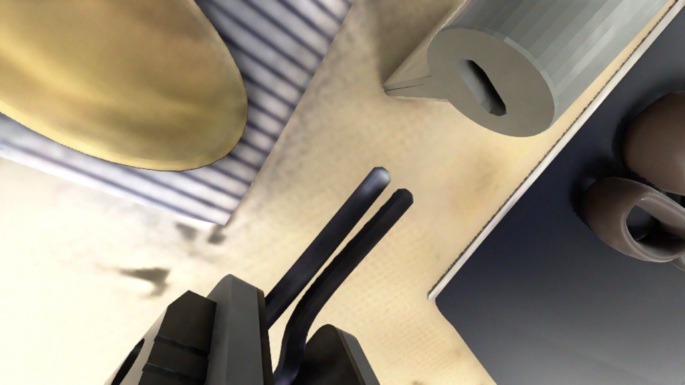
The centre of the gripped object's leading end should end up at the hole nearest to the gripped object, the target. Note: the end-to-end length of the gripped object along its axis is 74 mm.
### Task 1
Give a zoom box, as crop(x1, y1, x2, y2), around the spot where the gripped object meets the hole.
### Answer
crop(230, 15, 600, 385)
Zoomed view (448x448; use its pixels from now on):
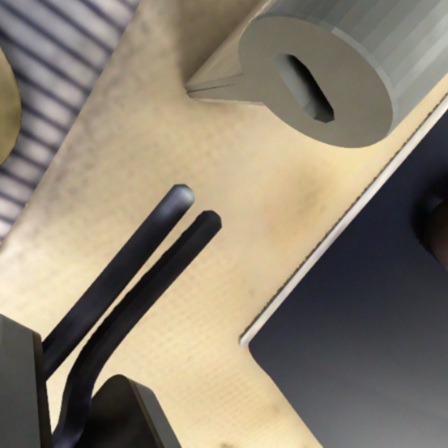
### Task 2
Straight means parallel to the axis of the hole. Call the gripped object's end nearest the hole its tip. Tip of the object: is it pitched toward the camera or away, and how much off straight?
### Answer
Away, 3.7°
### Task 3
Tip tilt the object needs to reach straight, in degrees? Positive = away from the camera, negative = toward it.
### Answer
-3.7°
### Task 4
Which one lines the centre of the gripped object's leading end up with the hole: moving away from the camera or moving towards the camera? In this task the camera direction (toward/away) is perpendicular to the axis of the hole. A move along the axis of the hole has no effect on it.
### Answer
Towards
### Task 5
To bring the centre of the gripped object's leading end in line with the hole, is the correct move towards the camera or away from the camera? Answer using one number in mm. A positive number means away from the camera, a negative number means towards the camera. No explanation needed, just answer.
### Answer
-2.3
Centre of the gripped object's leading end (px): x=203, y=201
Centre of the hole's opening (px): x=304, y=90
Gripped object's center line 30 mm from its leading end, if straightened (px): x=84, y=330
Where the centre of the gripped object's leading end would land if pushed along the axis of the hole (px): x=300, y=96
